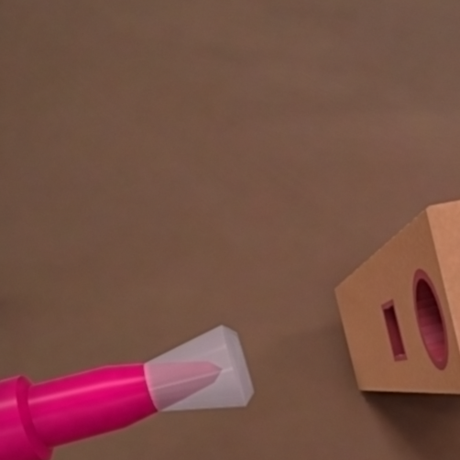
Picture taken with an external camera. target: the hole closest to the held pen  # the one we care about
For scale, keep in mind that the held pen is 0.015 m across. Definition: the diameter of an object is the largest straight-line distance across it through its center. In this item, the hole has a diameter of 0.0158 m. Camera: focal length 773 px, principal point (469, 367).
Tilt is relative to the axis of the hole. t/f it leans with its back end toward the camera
false
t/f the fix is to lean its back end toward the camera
true
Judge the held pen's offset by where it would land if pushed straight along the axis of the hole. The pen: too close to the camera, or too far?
Too far
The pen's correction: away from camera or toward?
Toward the camera.
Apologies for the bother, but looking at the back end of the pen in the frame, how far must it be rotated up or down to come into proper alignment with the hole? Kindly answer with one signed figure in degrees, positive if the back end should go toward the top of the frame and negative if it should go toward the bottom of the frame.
+2.0°
